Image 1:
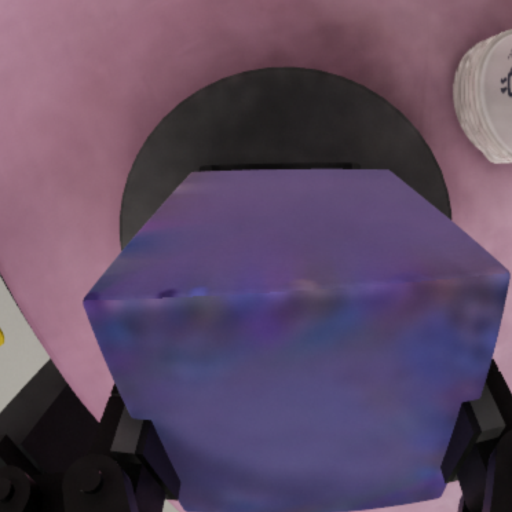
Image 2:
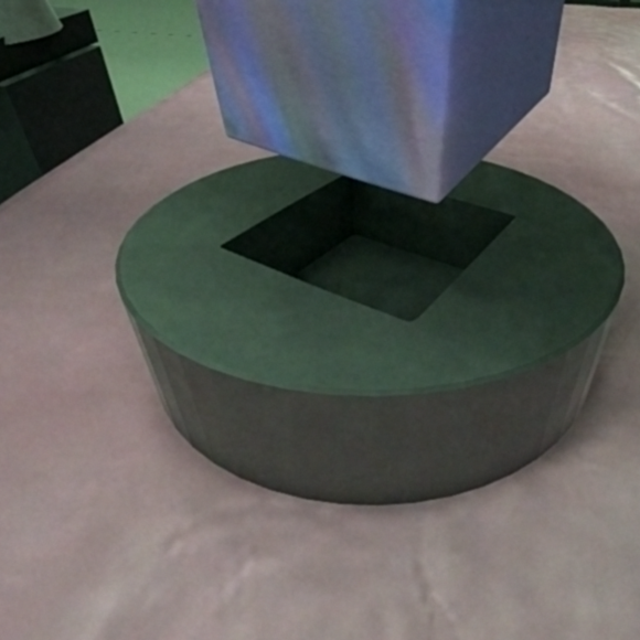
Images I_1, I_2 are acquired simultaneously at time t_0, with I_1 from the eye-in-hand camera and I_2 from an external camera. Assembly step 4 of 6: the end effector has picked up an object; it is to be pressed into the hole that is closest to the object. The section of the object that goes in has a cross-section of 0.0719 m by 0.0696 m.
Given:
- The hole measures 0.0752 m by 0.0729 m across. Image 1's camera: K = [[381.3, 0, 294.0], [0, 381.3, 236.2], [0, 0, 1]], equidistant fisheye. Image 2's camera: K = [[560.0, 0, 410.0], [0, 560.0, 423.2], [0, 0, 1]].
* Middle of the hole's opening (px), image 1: [284, 247]
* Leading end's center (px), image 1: [295, 267]
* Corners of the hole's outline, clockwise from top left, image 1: [198, 165], [366, 162], [360, 320], [211, 322]
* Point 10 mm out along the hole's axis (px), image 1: [283, 254]
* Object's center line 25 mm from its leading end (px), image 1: [296, 304]
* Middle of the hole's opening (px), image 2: [375, 231]
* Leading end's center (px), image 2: [394, 116]
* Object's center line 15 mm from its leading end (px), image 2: [392, 55]
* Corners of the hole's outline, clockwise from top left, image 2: [209, 247], [351, 170], [523, 217], [411, 322]
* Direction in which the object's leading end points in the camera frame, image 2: [0.02, 0.63, 0.77]
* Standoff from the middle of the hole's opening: 34.5 mm
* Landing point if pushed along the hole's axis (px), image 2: [393, 232]
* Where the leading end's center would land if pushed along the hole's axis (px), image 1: [295, 241]
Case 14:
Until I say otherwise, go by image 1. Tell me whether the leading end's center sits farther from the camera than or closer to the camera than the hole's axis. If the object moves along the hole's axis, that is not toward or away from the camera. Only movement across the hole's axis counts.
Closer
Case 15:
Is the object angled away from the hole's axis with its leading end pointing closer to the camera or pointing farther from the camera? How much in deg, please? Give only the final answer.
6° closer
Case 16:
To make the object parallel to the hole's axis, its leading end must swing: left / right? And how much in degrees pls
1° right
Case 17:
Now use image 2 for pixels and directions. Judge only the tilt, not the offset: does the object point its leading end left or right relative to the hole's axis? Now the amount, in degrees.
3° right
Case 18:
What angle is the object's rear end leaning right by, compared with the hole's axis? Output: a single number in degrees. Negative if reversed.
-3
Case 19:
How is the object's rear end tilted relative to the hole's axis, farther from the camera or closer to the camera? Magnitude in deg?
6° closer
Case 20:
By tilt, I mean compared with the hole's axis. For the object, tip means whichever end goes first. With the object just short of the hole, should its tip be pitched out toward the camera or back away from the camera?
Out toward the camera
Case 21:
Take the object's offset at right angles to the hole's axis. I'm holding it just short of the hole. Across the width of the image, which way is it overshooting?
To the right.
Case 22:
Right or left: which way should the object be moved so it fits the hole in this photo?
left
